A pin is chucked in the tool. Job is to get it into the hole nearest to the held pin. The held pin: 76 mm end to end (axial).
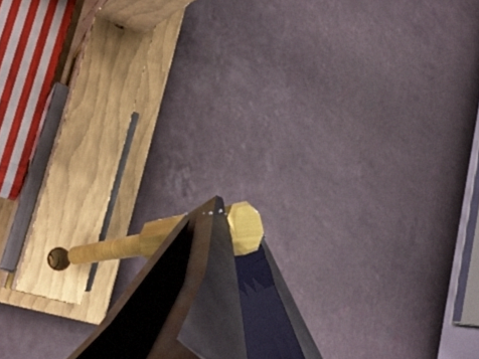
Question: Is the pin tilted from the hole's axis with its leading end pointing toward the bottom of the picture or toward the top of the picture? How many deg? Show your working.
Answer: Leading end at [73, 256]
50 mm back along its center line: [173, 239]
If it were straight, that would be at [114, 248]
The difference has a component of 11.1 px toward the top of the picture
At about 3.98 px/mm, that's 11.1 / 3.98 = 2.8 mm
Its back end leans asin(2.8 / 50) = 3° that way, so its leading end points toward the bottom of the picture
Final answer: down, 3 degrees
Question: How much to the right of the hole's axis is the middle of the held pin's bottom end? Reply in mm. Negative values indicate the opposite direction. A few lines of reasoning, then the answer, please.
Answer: Leading end at [73, 256], hole at [59, 258]
Gap along the axis ≈ 4.1 mm
Pushed straight in, it lands at [71, 256]
Its miss has a component of 11.9 px right
Scale that way ≈ 3.06 px/mm
Offset = 11.9 / 3.06 = 3.9 mm
Final answer: 3.9
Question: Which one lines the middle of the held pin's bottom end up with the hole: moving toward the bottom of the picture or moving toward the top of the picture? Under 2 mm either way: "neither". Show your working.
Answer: Leading end at [73, 256], hole at [59, 258]
Gap along the axis ≈ 4.1 mm
Pushed straight in, it lands at [71, 256]
Its miss has a component of 2.7 px toward the top of the picture
Scale that way ≈ 3.03 px/mm
Offset = 2.7 / 3.03 = 0.9 mm
Final answer: neither
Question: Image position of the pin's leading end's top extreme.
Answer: [73, 246]
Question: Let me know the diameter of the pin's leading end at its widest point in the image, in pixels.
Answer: 18 px
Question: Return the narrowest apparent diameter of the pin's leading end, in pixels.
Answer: 16 px
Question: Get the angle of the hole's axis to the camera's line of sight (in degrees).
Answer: 10 degrees
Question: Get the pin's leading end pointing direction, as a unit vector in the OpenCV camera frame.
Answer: [-0.67, 0.12, 0.73]
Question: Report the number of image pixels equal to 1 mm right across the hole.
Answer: 3.1
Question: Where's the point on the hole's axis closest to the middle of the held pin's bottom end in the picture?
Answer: [61, 258]
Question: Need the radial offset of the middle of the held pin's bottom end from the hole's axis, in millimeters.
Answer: 4.0 mm
